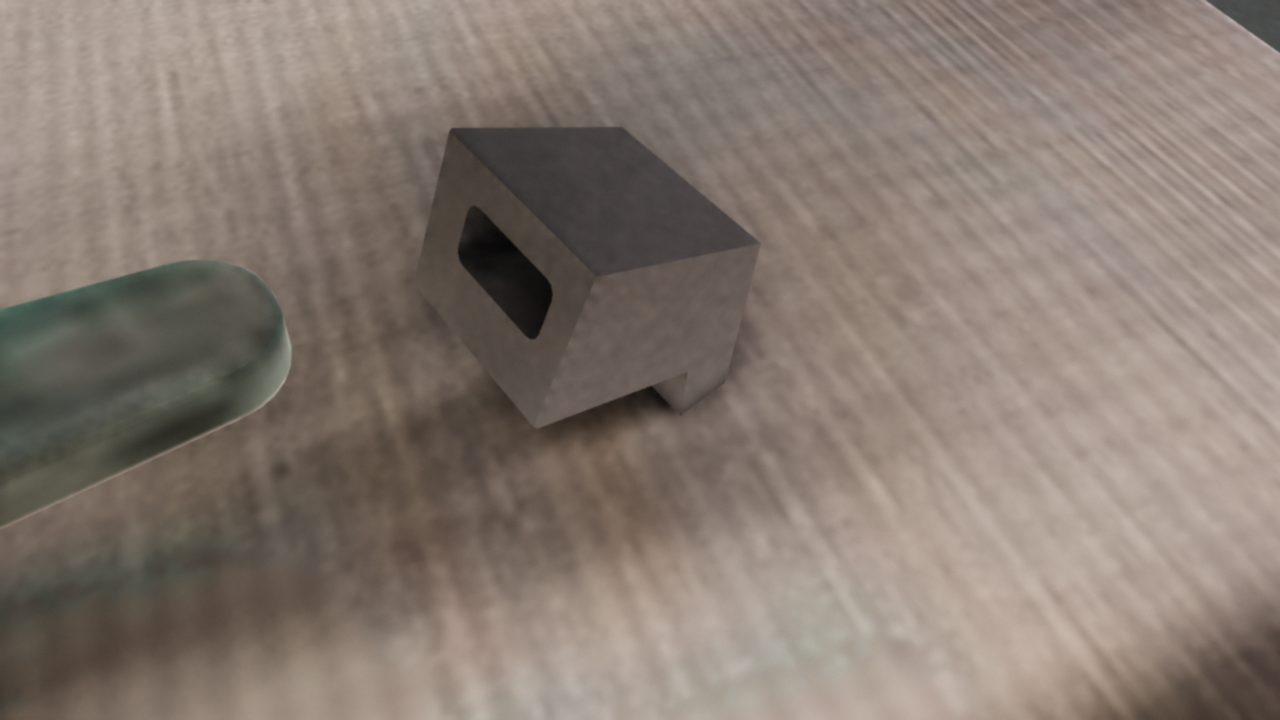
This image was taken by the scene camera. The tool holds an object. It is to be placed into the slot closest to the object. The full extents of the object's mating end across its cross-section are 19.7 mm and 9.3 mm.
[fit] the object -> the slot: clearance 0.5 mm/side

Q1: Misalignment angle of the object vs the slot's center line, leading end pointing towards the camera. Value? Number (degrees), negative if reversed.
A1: 10
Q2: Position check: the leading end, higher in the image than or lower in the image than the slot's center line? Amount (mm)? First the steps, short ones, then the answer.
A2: Leading end at (279, 311), slot at (502, 271)
Gap along the axis ≈ 30.7 mm
Pushed straight in, it lands at (502, 272)
Its miss has a component of 0.5 px down in the image
Scale that way ≈ 7.17 px/mm
Offset = 0.5 / 7.17 = 0.1 mm
Final answer: 0.1 mm lower
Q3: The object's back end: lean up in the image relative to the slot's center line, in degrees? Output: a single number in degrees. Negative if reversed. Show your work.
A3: Leading end at (279, 311)
20 mm back along its center line: (71, 386)
If it were straight, that would be at (57, 350)
The difference has a component of 38.8 px down in the image
At about 10.69 px/mm, that's 38.8 / 10.69 = 3.6 mm
Its back end leans asin(3.6 / 20) = 10° that way, so its leading end points up in the image
Final answer: -10
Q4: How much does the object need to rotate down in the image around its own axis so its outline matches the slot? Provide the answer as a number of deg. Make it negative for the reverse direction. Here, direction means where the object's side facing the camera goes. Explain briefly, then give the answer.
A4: Across its leading end, its midline runs from (258, 282) to (300, 342)
Matched to the slot, that would run from (258, 283) to (300, 342)
So it's rolled about 1° down in the image
Final answer: -1
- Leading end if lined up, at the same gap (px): (279, 311)
